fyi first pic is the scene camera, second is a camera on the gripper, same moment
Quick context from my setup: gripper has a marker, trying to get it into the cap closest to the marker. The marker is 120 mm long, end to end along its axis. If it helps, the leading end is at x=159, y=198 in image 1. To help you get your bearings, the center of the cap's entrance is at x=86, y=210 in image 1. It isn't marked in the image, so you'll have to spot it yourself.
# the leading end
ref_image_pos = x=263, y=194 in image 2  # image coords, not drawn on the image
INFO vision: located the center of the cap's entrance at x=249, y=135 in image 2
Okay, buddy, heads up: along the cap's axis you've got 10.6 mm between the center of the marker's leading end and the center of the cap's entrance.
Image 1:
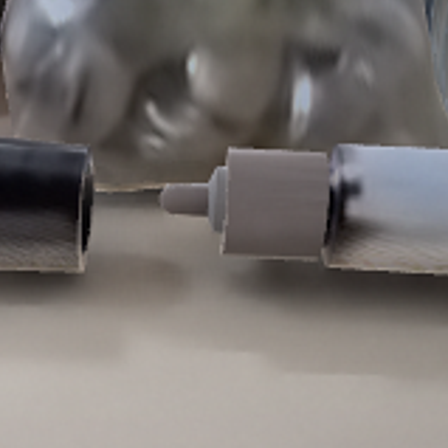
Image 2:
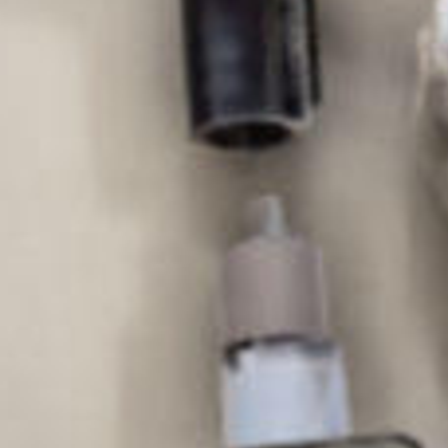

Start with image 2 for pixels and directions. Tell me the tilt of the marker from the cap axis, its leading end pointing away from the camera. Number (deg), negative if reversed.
1

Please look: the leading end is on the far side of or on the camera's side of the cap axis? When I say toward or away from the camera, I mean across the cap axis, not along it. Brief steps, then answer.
Image 2: leading end at x=263, y=194, cap at x=249, y=135
Image 1: leading end at x=159, y=198, cap at x=86, y=210
Let g be the gap along the axis, d the offset away from image 2's camera, and s the offset to the right in image 2
s ≈ 1.7 mm
In image 2 it looks 9.3 mm out along the axis: 0.94 g + 0.33 d = 9.3
In image 1 it looks -2.5 mm across the axis (down is positive): 0.91 d - 0.42 s = -2.5
Solving: g = 10.6 mm, d = -2.0 mm
Final answer: Camera's side

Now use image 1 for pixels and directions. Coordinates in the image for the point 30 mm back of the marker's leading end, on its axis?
x=364, y=210

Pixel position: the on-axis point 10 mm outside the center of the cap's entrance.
x=153, y=215

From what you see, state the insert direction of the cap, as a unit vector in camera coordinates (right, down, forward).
[-1.00, -0.08, 0.05]

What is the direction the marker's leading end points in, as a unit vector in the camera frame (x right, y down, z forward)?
[-1.00, -0.06, 0.04]

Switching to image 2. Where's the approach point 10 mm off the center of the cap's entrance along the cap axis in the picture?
x=252, y=195

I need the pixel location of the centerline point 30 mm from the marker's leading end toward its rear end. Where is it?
x=280, y=387

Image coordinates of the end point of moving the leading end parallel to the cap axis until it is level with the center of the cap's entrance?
x=259, y=130

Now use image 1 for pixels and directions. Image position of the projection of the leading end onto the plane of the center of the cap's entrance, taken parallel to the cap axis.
x=88, y=193

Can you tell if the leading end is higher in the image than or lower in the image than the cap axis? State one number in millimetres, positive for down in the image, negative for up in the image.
-2.5
